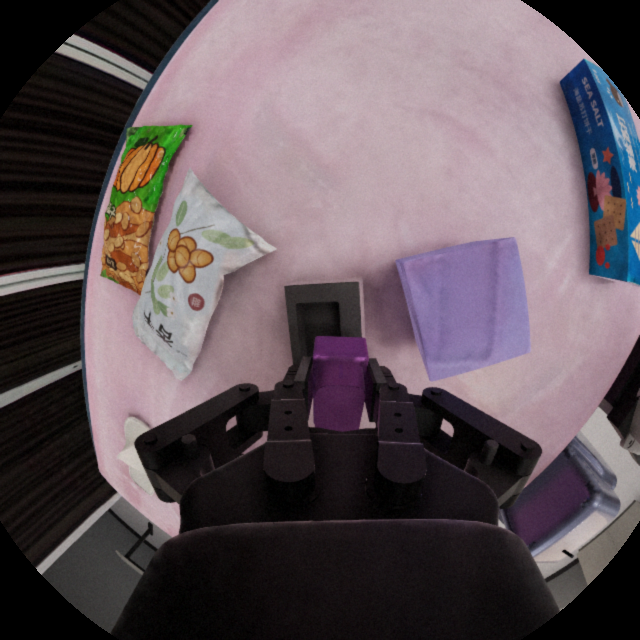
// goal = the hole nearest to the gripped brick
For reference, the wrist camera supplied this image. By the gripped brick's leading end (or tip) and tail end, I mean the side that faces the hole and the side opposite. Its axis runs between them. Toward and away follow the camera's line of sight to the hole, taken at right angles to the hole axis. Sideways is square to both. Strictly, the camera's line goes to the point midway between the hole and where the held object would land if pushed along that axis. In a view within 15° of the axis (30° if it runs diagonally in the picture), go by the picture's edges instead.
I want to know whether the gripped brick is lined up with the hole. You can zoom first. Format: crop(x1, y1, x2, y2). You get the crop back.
crop(220, 230, 450, 460)
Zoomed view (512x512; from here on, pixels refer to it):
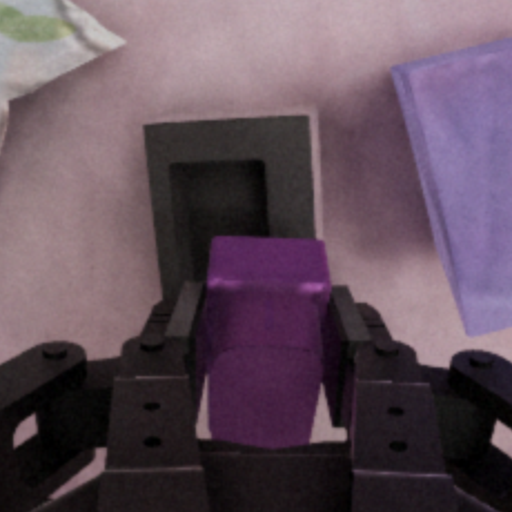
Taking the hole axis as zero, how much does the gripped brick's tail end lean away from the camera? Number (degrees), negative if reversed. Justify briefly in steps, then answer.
Leading end at (262, 324)
30 mm back along its center line: (262, 404)
If it were straight, that would be at (242, 377)
The difference has a component of 19.7 px away from the camera
At about 3.28 px/mm, that's 19.7 / 3.28 = 6.0 mm
Its tail end leans asin(6.0 / 30) = 12° that way, so its leading end points toward the camera
Answer: 12
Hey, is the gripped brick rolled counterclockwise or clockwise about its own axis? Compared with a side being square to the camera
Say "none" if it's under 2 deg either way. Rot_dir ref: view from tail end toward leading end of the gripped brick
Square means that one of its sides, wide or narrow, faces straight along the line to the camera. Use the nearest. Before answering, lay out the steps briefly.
Across its leading end, its midline runs from (211, 322) to (313, 326)
Square to the camera, that would run from (211, 324) to (313, 324)
So it's rolled about 3° clockwise
Answer: clockwise
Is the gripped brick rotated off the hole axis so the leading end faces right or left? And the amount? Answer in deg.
left, 15 deg
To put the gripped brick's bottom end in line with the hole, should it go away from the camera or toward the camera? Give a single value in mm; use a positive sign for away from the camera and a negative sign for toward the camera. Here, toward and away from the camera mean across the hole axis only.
-4.4
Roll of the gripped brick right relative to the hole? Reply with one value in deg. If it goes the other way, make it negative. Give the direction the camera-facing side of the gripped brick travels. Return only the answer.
8
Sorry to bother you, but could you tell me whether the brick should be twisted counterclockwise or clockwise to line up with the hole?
Counterclockwise
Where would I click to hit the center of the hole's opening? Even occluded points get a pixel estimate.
(223, 258)
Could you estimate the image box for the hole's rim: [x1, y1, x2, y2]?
[167, 158, 275, 346]
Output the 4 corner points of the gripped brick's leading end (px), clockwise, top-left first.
(211, 234), (325, 239), (302, 393), (211, 390)
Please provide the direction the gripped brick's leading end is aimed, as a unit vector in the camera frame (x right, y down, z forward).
[0.05, -0.52, 0.85]
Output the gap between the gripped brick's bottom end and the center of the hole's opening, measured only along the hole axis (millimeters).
20.6 mm
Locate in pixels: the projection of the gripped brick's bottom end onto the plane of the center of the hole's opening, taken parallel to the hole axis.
(272, 296)
